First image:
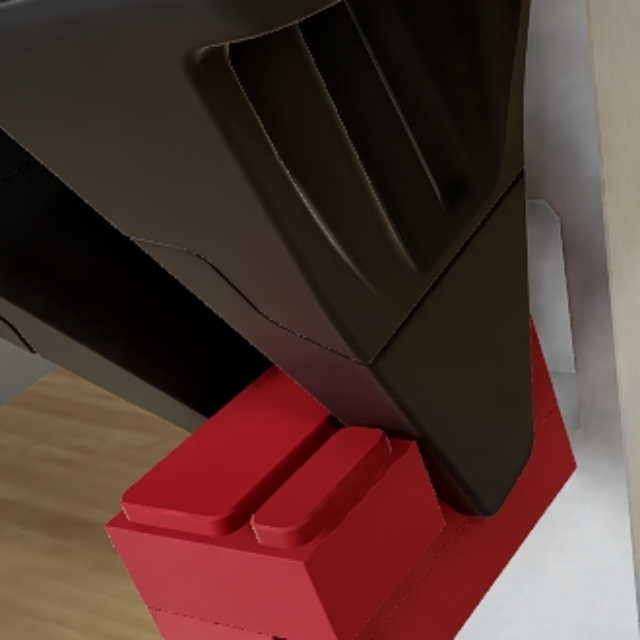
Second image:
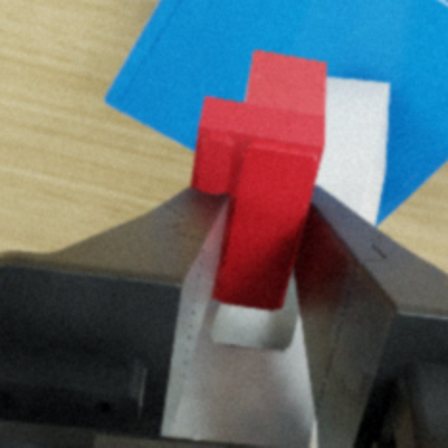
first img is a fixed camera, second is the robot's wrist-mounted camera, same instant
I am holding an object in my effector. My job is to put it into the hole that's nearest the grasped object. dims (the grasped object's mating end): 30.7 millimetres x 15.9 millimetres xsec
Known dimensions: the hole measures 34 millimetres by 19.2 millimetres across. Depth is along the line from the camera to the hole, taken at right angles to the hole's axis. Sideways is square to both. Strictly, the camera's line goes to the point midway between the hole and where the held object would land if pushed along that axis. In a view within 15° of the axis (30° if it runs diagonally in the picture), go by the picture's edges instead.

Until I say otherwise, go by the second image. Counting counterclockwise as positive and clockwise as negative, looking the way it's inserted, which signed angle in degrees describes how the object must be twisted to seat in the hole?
-9°
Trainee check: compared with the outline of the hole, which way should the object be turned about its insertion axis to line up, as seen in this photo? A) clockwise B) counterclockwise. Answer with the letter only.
A
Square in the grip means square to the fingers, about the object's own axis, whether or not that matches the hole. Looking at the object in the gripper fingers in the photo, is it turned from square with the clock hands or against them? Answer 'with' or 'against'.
with
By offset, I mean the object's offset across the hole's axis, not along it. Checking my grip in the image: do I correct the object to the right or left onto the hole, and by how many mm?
Right, 3 mm
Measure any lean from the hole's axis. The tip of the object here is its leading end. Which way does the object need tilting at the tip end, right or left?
Right
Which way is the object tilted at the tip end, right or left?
Left
